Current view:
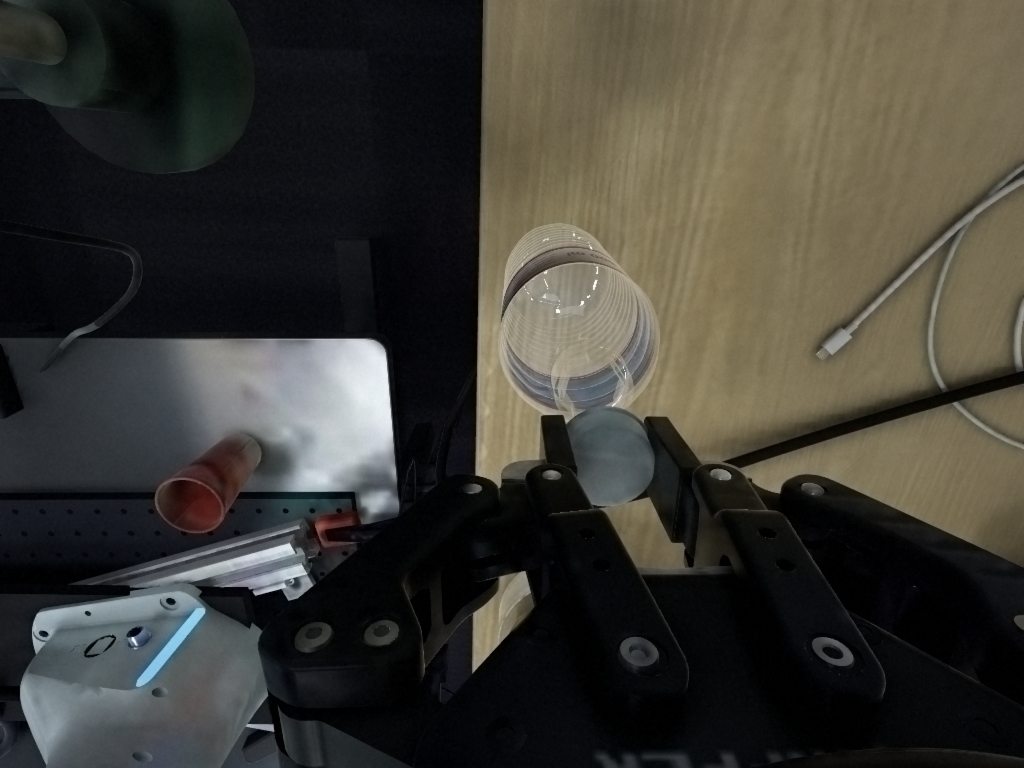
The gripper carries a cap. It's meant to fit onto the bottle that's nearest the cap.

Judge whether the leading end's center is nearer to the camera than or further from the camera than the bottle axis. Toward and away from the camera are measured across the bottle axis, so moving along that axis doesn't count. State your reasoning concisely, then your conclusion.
Leading end at (603, 448), bottle at (594, 392)
Gap along the axis ≈ 10.5 mm
Pushed straight on, it lands at (598, 432)
Its miss has a component of 39.6 px further from the camera
Scale that way ≈ 2.77 px/mm
Offset = 39.6 / 2.77 = 14.3 mm
So: Further

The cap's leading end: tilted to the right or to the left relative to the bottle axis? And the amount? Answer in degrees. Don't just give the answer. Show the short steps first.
Leading end at (603, 448)
10 mm back along its center line: (608, 465)
If it were straight, that would be at (608, 465)
The difference has a component of 0.4 px to the right
At about 3.44 px/mm, that's 0.4 / 3.44 = 0.1 mm
Its back end leans asin(0.1 / 10) = 1° that way, so its leading end points to the left
So: 1 deg left
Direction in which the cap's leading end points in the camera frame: [0.00, -0.39, 0.92]
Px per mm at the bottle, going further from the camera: 2.9
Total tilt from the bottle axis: 1 deg
